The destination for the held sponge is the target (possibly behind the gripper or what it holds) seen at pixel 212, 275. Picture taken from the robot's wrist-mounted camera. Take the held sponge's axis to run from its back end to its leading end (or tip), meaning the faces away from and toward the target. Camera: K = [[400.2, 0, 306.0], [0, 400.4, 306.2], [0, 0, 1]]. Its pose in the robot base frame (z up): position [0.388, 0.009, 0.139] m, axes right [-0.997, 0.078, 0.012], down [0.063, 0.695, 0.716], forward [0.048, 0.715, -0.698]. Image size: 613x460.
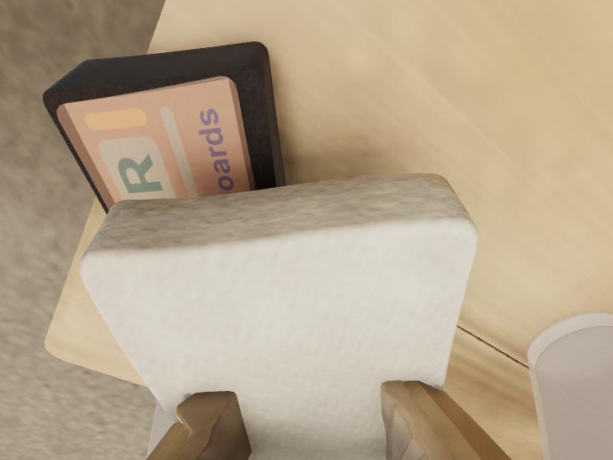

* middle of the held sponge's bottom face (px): [302, 362]
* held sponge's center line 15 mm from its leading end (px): [303, 405]
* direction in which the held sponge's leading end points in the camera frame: [-0.03, -0.68, 0.74]
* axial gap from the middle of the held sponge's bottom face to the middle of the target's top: 38 mm
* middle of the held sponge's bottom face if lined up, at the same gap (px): [193, 359]
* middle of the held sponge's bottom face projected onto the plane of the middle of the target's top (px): [302, 279]
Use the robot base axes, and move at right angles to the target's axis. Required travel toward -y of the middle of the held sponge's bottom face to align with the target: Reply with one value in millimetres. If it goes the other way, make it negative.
+5
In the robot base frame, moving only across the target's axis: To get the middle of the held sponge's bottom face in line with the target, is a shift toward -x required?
no
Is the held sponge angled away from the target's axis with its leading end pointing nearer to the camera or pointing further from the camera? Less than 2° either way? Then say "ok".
further
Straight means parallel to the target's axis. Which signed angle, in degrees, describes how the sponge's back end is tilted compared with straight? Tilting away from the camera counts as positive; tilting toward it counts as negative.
-3.2°
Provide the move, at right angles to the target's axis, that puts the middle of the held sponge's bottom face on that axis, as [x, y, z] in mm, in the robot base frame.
[32.5, -4.8, 0.0]
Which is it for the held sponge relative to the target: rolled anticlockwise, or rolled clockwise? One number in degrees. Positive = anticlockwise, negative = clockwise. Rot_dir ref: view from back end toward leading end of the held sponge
+1.6
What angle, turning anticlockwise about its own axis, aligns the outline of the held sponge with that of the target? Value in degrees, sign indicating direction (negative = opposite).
-1.6
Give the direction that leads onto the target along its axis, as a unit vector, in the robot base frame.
[0.00, 0.00, -1.00]
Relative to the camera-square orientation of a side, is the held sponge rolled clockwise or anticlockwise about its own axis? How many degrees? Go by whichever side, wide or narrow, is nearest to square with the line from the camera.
5.6° anticlockwise
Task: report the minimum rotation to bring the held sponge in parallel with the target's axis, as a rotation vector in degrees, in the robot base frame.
[-3, 1, 0]
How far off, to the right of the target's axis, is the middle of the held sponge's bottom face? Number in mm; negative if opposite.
+33
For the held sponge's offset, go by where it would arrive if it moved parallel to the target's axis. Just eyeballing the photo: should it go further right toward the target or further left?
It should go further left.
